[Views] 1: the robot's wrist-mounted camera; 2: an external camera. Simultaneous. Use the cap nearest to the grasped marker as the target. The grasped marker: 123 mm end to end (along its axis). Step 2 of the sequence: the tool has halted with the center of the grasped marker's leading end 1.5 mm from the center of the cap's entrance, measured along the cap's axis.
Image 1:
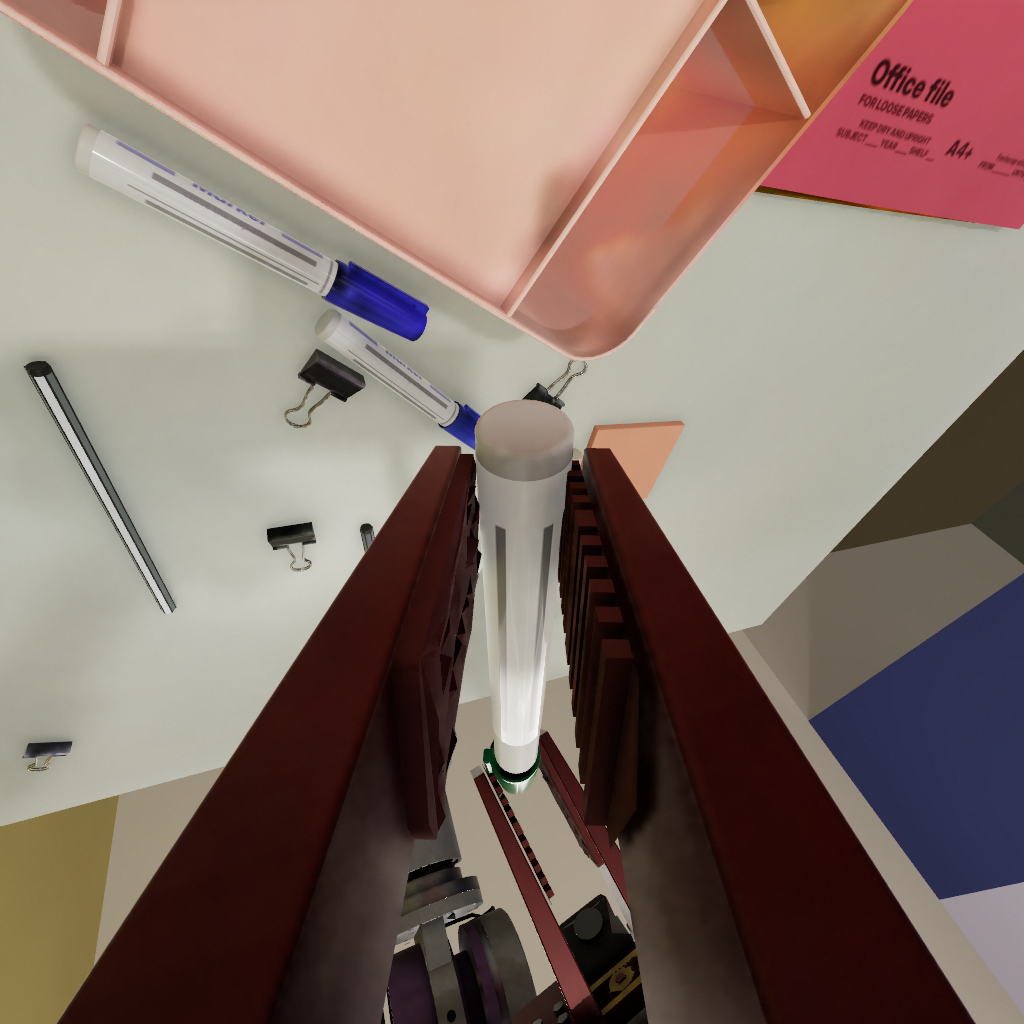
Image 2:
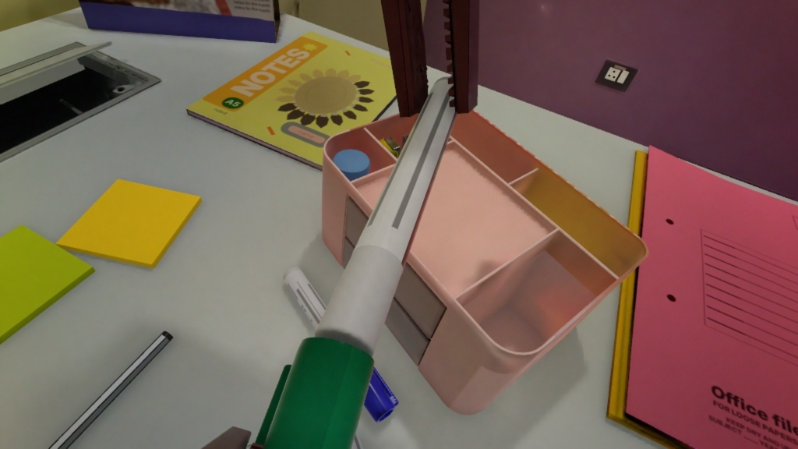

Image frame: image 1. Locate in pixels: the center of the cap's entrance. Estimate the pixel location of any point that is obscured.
(514, 753)
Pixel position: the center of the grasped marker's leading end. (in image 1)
(515, 751)
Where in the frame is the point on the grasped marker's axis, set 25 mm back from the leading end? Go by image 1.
(516, 719)
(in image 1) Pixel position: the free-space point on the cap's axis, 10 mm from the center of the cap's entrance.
(514, 747)
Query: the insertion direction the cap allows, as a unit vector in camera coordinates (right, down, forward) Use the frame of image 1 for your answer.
[0.02, 0.58, 0.82]
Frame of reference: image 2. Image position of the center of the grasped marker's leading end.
(342, 347)
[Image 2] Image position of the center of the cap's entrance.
(337, 353)
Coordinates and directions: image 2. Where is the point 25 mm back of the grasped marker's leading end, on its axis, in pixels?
(378, 261)
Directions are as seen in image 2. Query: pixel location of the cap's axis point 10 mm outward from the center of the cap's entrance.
(351, 310)
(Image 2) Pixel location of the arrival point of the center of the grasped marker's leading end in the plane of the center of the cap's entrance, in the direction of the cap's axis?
(340, 354)
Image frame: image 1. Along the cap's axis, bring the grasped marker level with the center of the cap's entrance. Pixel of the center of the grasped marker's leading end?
(516, 752)
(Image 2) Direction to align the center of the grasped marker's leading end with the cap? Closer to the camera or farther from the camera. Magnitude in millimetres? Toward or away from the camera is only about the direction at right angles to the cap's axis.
0.3 mm closer
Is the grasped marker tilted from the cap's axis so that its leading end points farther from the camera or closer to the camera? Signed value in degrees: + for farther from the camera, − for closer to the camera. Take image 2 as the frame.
-8
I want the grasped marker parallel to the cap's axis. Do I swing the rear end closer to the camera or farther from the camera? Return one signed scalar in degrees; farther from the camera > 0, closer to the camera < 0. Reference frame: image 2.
-8
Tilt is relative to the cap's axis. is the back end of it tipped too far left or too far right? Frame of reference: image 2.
right
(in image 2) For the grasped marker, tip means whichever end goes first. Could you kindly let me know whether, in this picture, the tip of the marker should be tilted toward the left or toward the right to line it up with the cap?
The tip should be tilted toward the right.
